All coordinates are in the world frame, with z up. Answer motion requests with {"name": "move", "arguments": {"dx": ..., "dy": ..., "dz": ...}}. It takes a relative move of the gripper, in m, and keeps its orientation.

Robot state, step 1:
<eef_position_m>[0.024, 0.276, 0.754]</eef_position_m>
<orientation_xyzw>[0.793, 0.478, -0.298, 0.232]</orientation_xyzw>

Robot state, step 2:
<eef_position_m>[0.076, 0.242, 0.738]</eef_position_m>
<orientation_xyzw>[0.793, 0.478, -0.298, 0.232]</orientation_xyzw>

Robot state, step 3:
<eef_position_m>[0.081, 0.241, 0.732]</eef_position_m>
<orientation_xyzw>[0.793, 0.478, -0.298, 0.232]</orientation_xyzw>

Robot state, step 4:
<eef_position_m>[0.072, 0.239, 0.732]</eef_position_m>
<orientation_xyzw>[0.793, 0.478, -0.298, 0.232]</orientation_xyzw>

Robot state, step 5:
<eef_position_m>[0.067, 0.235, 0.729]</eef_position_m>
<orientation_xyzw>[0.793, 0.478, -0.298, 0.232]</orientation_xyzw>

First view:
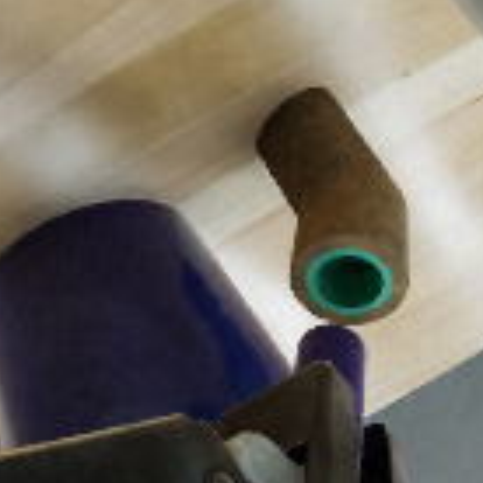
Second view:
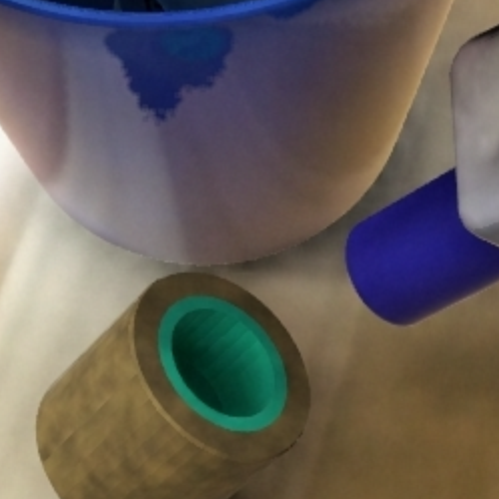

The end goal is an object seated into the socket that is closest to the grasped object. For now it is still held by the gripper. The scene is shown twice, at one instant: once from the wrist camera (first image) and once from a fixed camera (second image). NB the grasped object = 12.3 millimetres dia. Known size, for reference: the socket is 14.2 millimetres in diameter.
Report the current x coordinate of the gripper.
0.067 m
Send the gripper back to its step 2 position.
{"name": "move", "arguments": {"dx": 0.009, "dy": 0.007, "dz": 0.009}}
